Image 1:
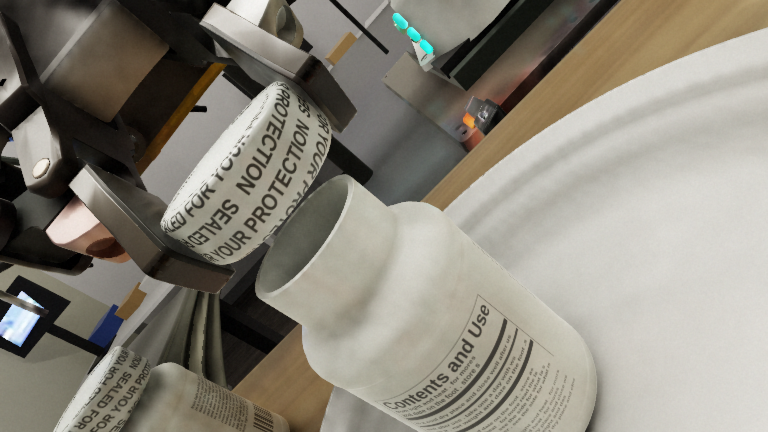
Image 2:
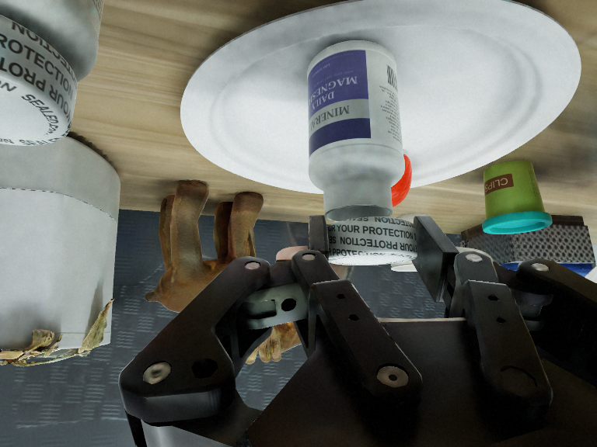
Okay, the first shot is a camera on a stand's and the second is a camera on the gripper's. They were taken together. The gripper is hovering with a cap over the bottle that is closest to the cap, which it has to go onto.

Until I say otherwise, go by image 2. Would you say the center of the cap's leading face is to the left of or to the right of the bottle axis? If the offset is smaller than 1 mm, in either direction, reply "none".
right
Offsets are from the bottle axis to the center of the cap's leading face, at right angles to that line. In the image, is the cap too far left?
No
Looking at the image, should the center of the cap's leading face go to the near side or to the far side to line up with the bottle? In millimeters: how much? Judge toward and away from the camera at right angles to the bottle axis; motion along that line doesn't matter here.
far side, 7.5 mm
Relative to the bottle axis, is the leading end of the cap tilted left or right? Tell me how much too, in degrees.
0°
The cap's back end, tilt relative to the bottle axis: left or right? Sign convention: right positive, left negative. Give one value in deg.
0
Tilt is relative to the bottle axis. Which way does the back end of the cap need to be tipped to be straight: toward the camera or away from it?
The back end needs to be tipped toward the camera.
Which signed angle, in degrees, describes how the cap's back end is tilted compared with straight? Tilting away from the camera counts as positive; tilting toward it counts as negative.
+2°
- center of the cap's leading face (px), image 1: [276, 193]
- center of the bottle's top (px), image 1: [301, 233]
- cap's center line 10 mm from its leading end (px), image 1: [239, 165]
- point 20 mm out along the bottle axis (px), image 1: [222, 175]
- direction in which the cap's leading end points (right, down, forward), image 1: [0.69, 0.58, 0.43]
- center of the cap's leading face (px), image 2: [368, 226]
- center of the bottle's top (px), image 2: [358, 214]
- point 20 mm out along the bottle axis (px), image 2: [360, 256]
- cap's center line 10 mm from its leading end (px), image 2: [369, 248]
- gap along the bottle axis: 7.7 mm
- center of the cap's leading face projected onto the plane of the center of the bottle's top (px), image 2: [367, 209]
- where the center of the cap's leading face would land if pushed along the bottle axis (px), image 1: [303, 213]
